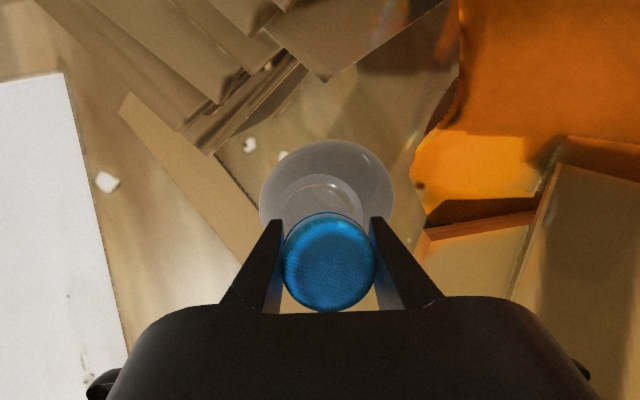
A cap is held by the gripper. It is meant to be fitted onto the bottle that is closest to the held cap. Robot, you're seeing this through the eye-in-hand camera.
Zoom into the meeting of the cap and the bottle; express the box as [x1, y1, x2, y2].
[220, 150, 470, 400]
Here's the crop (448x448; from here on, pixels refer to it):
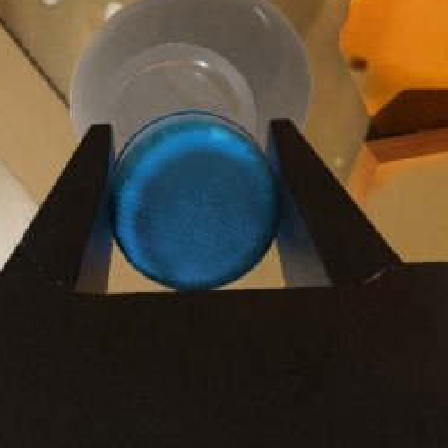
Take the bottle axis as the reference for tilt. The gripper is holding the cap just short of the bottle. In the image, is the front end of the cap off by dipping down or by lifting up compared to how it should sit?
down
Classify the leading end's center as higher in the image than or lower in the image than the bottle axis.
lower
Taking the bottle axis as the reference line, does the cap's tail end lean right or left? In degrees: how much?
5° right
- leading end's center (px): (191, 190)
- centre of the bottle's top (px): (169, 130)
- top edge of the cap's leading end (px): (191, 109)
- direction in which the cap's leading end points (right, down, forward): [-0.04, -0.07, 1.00]
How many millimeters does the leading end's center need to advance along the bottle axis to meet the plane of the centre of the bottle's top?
Unclear from nearly end-on: probably 1 to 18 mm. A look from the side would settle it.
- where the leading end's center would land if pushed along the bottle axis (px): (192, 184)
